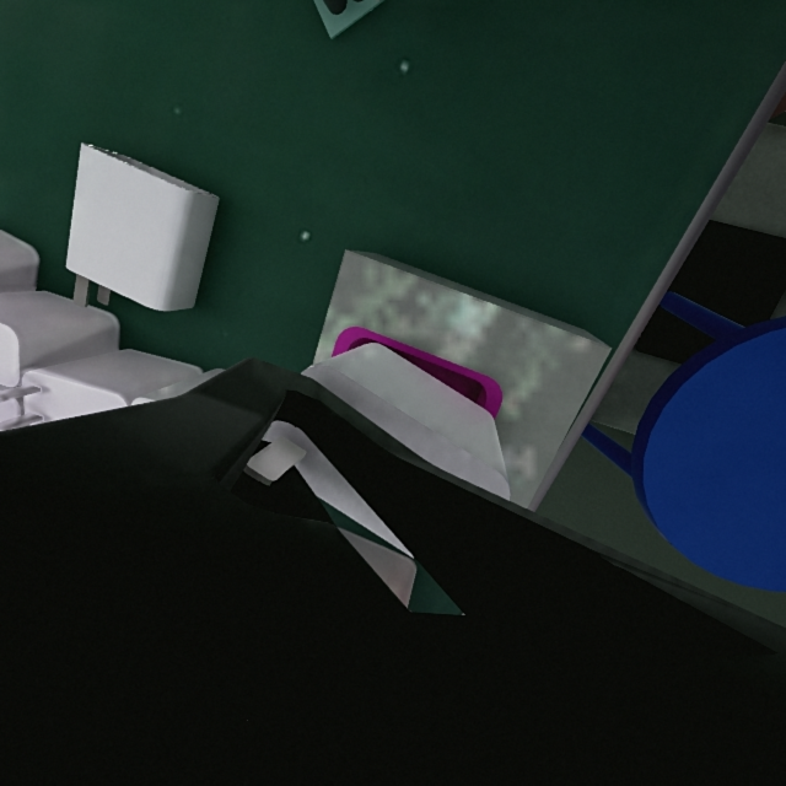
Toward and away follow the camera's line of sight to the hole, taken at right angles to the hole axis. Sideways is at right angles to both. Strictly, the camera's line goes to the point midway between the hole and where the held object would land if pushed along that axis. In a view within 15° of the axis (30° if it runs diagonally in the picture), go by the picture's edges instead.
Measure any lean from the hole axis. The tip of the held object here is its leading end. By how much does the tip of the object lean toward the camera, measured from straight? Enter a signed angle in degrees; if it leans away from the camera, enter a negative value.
-5.3°
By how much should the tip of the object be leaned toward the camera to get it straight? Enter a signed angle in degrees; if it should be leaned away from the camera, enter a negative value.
5.3°
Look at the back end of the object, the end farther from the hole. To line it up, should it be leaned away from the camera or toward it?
Away
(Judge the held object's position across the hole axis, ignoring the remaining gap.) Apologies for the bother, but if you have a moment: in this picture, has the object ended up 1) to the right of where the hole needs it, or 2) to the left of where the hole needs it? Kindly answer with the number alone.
1
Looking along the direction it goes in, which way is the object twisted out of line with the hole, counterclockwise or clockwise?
It's twisted 11.0° clockwise out of line.
